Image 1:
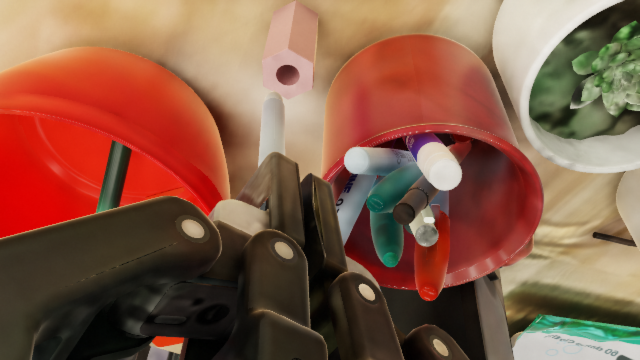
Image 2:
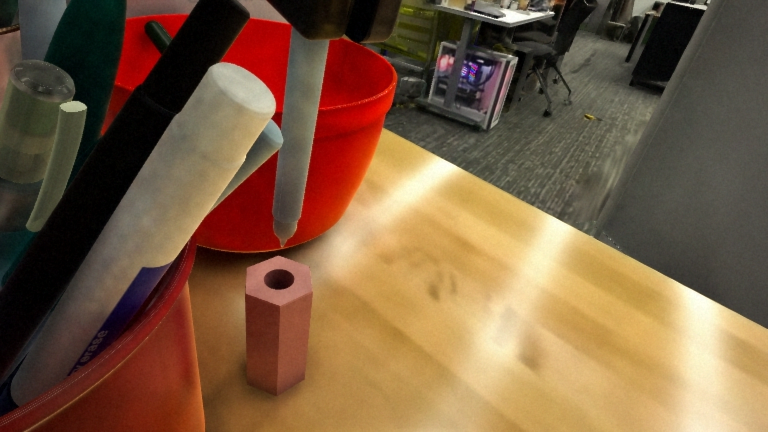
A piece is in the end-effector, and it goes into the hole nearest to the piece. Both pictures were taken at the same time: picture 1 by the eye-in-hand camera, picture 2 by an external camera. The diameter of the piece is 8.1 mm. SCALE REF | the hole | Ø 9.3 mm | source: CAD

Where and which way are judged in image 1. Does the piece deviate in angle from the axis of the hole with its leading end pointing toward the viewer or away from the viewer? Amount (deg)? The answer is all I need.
Away, 7 degrees

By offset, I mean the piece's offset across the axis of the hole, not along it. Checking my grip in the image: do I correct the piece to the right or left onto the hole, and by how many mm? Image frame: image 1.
Right, 4 mm

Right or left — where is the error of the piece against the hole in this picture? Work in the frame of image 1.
Left

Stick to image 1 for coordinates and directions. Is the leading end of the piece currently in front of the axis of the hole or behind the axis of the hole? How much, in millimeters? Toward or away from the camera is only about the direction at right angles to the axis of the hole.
Behind, 2 mm

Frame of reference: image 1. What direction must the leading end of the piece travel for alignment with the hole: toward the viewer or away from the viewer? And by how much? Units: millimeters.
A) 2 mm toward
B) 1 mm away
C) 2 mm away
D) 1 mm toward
A

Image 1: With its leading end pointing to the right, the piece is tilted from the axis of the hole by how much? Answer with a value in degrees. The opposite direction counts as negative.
-4

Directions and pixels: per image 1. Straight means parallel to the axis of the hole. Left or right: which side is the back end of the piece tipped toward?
Right
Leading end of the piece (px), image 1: x=274, y=90
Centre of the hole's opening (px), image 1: x=287, y=75
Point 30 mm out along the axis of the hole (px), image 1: x=280, y=119
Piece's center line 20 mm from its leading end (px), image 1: x=273, y=115
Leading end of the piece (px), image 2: x=282, y=246
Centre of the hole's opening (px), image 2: x=279, y=279
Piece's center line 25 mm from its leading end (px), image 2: x=290, y=183
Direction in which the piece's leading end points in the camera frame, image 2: [-0.24, 0.73, 0.64]
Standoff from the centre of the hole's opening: 9 mm
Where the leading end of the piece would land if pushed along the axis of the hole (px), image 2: x=281, y=268
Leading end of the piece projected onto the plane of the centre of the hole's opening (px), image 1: x=276, y=78
